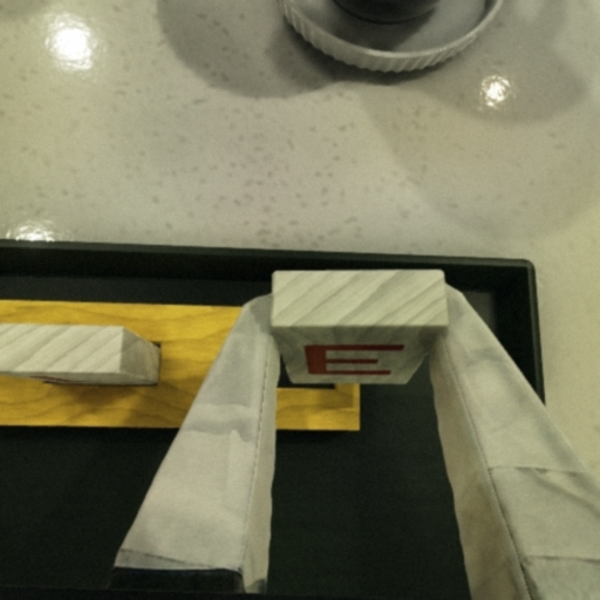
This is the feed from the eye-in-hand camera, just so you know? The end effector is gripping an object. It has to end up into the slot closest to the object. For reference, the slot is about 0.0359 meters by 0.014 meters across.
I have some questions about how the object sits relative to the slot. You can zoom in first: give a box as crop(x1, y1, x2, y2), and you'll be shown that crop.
crop(180, 200, 520, 540)
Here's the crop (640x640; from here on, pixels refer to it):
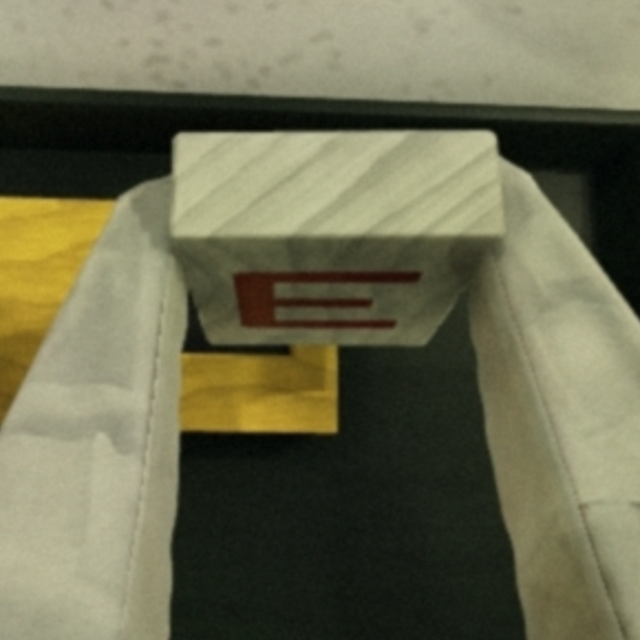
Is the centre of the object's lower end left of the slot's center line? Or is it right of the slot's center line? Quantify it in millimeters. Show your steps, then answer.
Lower end at [316, 308], slot at [190, 314]
Gap along the axis ≈ 20.6 mm
Pushed straight in, it lands at [298, 317]
Its miss has a component of 107.4 px right
Scale that way ≈ 5.64 px/mm
Offset = 107.4 / 5.64 = 19.0 mm
Answer: 19.0 mm right
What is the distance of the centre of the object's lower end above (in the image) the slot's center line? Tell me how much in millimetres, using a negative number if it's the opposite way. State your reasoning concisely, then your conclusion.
Lower end at [316, 308], slot at [190, 314]
Gap along the axis ≈ 20.6 mm
Pushed straight in, it lands at [298, 317]
Its miss has a component of 3.3 px down in the image
Scale that way ≈ 5.7 px/mm
Offset = 3.3 / 5.7 = 0.6 mm
Answer: -0.6
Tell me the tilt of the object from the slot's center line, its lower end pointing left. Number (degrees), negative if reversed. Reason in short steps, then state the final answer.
Lower end at [316, 308]
50 mm back along its center line: [332, 201]
If it were straight, that would be at [390, 268]
The difference has a component of 54.7 px left
At about 9.18 px/mm, that's 54.7 / 9.18 = 6.0 mm
Its top leans asin(6.0 / 50) = 7° that way, so its lower end points right
Answer: -7
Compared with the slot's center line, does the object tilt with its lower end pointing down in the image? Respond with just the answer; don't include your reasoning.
yes
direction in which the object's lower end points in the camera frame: [0.05, 0.35, 0.94]
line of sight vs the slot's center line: 5 degrees
